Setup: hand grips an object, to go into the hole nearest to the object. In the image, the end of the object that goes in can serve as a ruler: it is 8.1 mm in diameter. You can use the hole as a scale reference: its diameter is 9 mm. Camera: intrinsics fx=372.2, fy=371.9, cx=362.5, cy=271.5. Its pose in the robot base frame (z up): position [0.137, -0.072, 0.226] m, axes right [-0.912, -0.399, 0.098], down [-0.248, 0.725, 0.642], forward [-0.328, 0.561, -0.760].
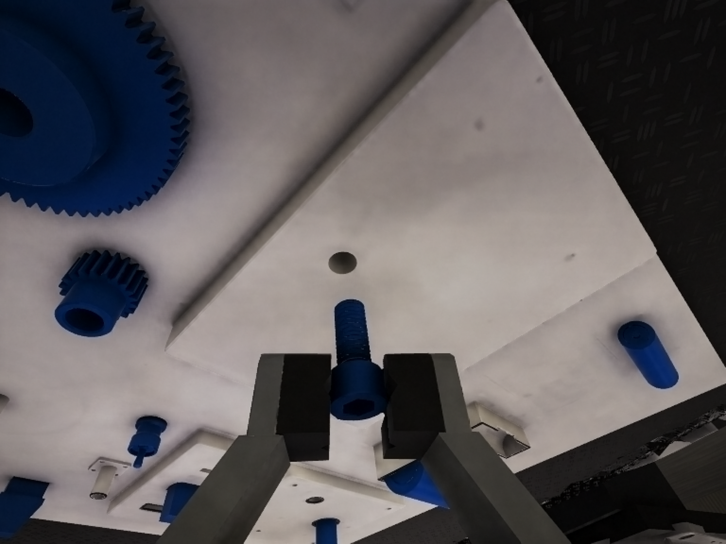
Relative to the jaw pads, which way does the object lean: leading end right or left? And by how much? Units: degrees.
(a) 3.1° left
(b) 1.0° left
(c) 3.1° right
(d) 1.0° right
a
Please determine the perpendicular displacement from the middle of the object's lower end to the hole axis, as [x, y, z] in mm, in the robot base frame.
[-0.8, 3.2, 0.0]
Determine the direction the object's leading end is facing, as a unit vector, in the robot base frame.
[0.02, -0.05, -1.00]
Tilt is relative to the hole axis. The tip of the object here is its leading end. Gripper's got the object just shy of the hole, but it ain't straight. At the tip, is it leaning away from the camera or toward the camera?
Toward
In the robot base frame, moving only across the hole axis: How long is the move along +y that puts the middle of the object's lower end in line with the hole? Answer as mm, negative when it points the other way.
3
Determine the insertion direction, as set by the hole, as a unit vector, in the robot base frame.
[0.00, 0.00, -1.00]
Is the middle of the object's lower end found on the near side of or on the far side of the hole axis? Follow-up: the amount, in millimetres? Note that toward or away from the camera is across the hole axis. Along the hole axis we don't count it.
Near side, 3 mm
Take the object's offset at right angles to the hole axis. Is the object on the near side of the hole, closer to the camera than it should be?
Yes
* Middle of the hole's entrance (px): [342, 263]
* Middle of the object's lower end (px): [349, 308]
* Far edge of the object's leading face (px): [350, 318]
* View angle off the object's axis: 49.1°
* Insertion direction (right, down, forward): [-0.10, -0.64, 0.76]
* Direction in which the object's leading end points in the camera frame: [-0.10, -0.68, 0.72]
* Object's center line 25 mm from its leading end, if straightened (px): [357, 391]
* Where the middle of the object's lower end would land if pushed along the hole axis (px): [344, 255]
